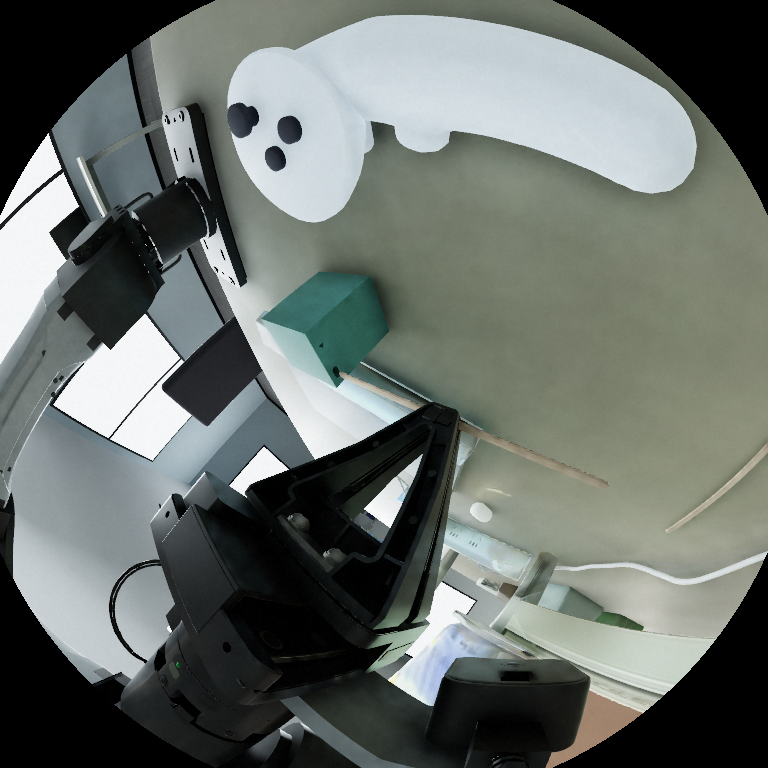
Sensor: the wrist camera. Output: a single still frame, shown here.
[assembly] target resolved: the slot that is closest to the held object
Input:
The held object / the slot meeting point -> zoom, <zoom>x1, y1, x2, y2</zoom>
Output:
<zoom>300, 330, 400, 430</zoom>
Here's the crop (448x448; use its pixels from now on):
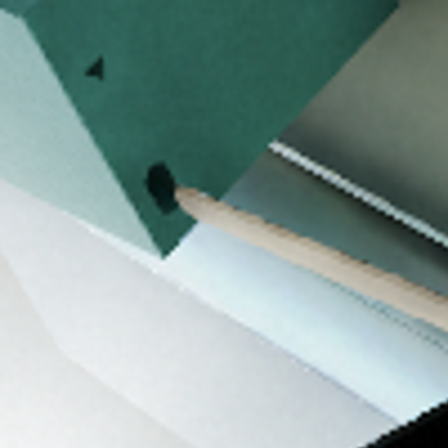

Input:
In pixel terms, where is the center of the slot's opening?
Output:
(163, 188)

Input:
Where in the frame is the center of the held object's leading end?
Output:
(179, 197)

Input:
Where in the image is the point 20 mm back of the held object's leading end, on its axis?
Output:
(283, 242)

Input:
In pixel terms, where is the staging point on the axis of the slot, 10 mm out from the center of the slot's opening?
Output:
(217, 213)

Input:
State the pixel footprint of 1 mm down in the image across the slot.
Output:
7.8

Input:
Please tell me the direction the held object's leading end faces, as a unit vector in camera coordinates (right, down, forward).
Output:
[-0.71, -0.28, 0.65]

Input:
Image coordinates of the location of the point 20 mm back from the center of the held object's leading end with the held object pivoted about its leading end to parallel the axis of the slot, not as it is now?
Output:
(295, 249)

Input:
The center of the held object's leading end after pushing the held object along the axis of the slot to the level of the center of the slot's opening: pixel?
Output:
(163, 190)

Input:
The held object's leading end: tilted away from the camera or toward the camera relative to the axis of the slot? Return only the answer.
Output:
away
